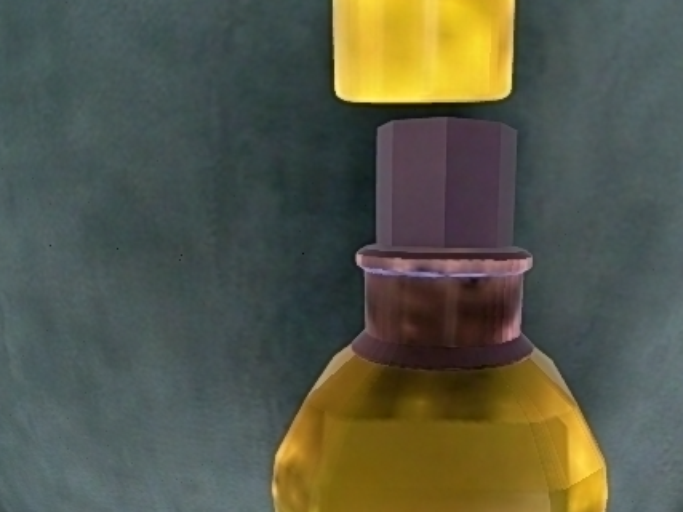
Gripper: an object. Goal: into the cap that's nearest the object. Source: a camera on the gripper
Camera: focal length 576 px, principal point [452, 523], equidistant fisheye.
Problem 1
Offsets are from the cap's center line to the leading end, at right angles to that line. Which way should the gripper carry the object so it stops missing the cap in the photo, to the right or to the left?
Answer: It should carry it to the left.
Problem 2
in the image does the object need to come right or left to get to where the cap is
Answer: left
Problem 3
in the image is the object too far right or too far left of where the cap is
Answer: too far right
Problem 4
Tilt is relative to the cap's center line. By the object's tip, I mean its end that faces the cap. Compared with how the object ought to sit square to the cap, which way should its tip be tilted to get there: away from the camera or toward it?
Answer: Toward it
